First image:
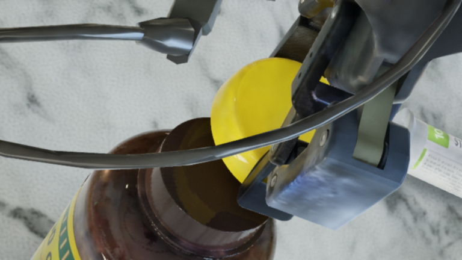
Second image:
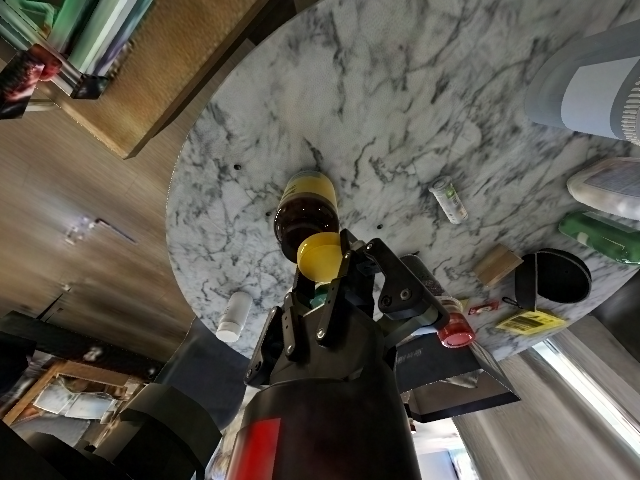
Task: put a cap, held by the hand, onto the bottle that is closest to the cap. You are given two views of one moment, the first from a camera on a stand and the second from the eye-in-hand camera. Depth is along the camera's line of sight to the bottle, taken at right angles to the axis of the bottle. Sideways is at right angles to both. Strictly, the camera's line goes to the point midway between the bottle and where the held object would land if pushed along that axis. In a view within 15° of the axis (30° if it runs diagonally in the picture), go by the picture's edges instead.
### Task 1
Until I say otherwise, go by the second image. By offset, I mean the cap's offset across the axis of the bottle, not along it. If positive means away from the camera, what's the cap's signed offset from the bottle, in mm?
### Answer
-1.7 mm
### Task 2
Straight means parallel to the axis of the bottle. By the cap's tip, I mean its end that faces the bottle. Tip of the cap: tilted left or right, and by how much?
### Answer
Left by 4°
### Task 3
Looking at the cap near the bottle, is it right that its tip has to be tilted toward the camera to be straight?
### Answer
No
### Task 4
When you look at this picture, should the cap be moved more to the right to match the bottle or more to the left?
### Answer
left
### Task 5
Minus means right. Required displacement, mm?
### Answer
21.8 mm
